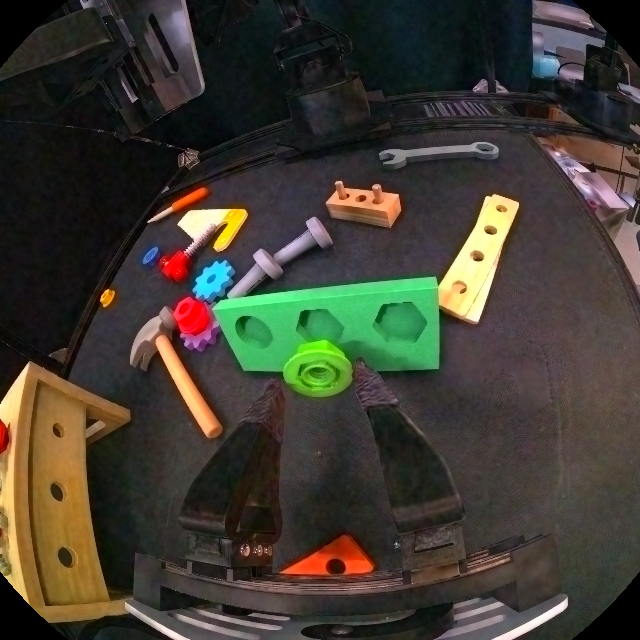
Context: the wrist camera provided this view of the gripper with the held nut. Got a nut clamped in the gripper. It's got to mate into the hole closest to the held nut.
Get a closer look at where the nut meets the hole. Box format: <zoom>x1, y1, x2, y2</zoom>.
<zoom>280, 290, 420, 430</zoom>
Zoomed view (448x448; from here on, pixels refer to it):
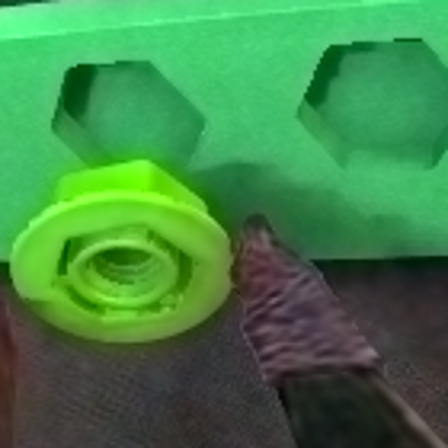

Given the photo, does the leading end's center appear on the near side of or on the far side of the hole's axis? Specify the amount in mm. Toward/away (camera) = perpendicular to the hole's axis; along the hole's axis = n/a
6 mm to the near side

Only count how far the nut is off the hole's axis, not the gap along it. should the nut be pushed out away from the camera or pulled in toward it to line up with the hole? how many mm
pushed out away from the camera, 6 mm

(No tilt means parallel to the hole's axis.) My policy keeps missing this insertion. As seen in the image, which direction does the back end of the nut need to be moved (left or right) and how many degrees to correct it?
Left, 14 degrees
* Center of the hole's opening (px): [126, 125]
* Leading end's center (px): [124, 219]
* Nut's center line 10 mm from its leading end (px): [123, 265]
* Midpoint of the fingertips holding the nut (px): [122, 260]
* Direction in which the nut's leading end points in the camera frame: [0.01, -0.61, 0.80]
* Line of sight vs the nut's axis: 45 degrees
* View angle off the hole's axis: 40 degrees
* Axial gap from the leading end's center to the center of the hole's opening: 29 mm
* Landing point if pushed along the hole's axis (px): [163, 115]
